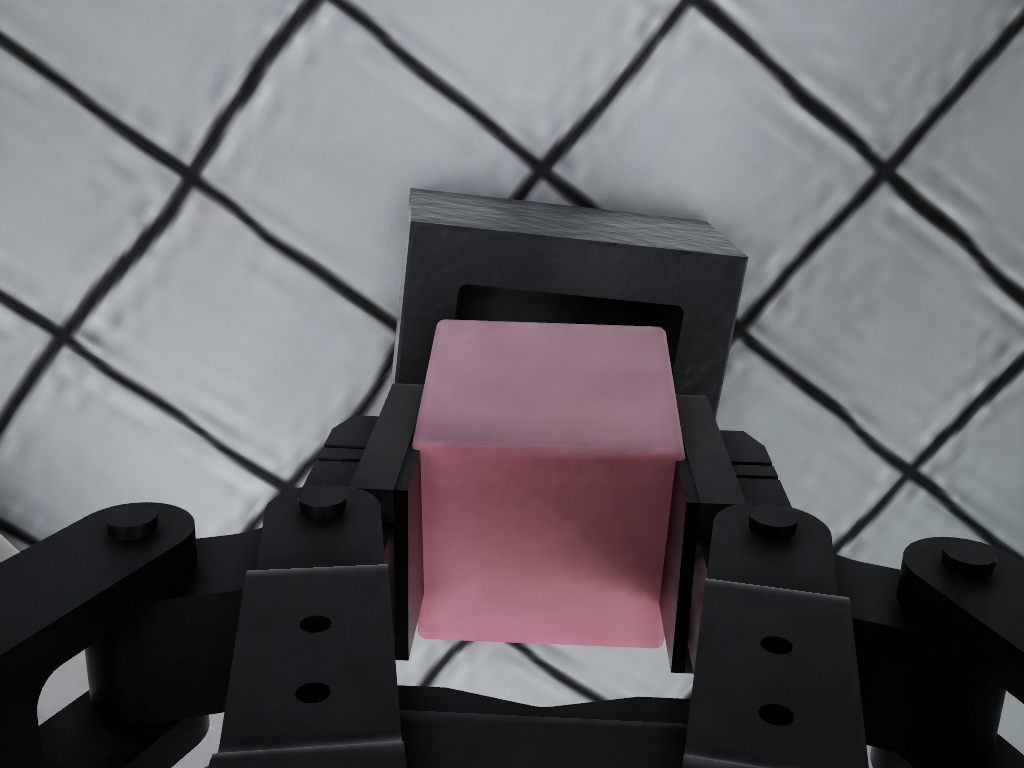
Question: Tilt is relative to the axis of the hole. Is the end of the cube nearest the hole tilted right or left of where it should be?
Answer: right
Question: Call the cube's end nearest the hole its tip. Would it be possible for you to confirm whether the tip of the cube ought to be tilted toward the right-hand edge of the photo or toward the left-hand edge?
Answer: It ought to be tilted toward the left-hand edge.
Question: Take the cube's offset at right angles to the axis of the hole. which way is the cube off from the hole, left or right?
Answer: left
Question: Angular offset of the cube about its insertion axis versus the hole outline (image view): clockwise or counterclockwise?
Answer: counterclockwise
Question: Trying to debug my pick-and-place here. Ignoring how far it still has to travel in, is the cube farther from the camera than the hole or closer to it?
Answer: Closer
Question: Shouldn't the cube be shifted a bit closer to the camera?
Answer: No
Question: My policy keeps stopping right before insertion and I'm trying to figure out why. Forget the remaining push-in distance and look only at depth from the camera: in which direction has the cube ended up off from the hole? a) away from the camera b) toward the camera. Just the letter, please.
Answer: b
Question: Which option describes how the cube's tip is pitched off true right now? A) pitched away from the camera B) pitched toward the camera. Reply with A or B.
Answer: B
